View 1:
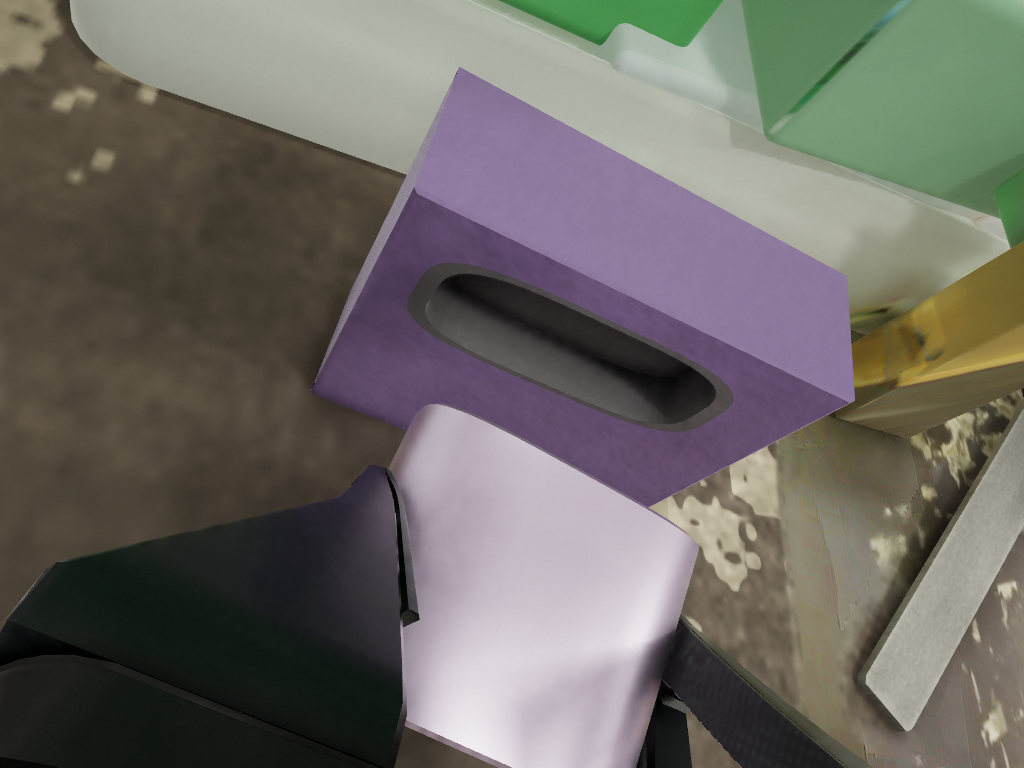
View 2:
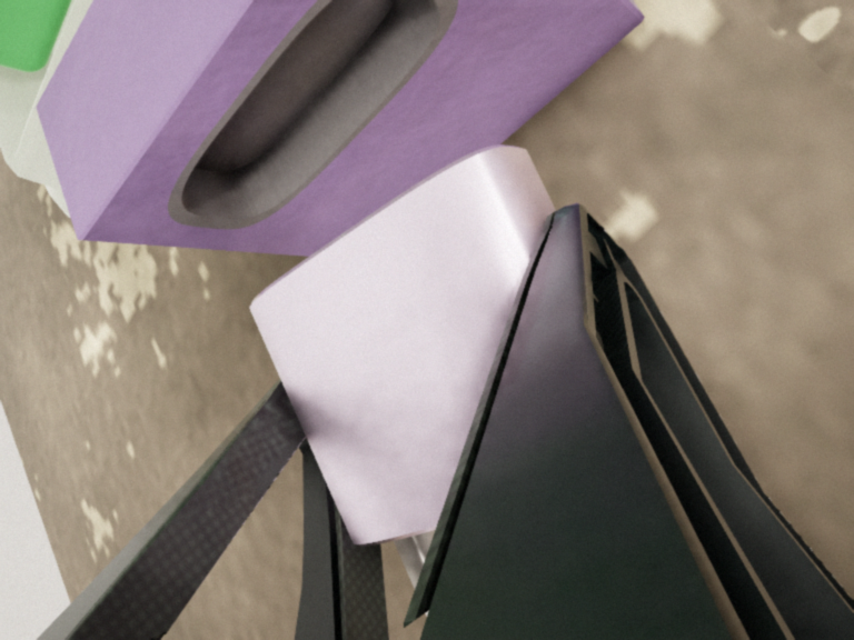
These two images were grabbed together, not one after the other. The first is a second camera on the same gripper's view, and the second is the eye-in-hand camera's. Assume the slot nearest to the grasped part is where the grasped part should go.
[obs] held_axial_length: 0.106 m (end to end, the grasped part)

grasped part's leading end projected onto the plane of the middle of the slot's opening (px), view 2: (316,111)
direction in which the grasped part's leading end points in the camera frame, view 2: [-0.42, -0.91, 0.07]
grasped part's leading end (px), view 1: (560,476)

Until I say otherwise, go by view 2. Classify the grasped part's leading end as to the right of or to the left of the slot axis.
right

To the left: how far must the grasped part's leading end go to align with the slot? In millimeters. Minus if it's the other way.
2.6
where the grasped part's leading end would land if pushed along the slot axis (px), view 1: (580,364)
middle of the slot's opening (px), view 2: (302,118)
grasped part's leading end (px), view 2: (371,229)
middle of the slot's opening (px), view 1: (573,356)
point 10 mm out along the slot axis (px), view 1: (564,401)
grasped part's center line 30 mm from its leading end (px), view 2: (452,403)
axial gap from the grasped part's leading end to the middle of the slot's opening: 23.8 mm

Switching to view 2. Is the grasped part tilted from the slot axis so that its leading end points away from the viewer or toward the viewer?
toward

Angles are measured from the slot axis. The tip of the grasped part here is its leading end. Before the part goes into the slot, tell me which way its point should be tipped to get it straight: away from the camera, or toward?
Away

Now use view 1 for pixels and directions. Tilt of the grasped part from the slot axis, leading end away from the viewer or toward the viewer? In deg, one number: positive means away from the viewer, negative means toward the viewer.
-6
